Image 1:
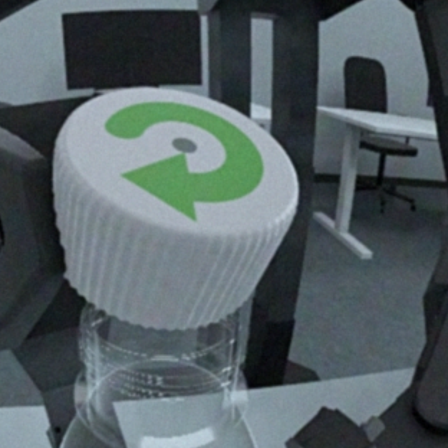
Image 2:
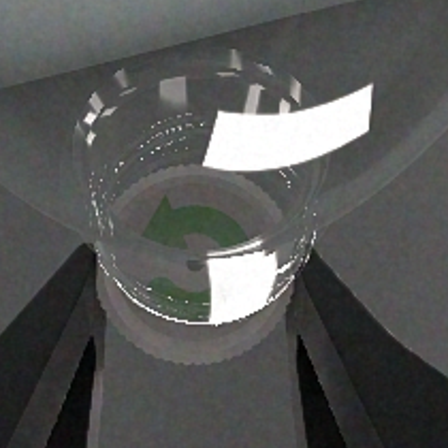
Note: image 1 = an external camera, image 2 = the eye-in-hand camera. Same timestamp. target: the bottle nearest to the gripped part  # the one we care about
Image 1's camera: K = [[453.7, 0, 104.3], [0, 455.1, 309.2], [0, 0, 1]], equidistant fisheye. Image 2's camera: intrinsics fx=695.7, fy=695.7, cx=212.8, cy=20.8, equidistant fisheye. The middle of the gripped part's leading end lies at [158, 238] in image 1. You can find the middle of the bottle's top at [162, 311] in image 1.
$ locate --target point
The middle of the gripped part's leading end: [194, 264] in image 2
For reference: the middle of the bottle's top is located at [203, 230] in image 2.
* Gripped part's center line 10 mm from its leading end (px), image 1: [172, 187]
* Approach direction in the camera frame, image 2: [-0.01, -0.72, -0.70]
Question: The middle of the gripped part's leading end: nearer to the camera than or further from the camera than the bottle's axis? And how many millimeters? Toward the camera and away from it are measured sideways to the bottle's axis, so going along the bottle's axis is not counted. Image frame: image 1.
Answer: 2.1 mm nearer
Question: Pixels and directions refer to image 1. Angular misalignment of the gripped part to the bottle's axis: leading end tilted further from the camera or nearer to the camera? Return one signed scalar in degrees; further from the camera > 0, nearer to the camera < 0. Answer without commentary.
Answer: 24.9
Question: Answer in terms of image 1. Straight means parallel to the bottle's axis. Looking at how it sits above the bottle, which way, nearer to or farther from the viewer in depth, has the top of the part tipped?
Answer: Toward the viewer
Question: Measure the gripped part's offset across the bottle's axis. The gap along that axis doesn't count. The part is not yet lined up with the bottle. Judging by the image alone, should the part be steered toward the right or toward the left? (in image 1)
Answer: Toward the right
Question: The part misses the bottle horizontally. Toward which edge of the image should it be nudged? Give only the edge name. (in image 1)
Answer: right
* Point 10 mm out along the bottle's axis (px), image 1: [163, 256]
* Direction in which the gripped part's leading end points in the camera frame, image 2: [0.02, -0.32, -0.95]
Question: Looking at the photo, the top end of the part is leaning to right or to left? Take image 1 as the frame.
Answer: right
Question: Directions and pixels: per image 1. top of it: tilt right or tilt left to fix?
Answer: left
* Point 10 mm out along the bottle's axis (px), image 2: [204, 262]
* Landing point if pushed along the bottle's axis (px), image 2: [191, 220]
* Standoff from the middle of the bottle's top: 13.9 mm
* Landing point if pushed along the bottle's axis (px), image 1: [158, 318]
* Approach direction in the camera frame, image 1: [0.06, 0.85, 0.52]
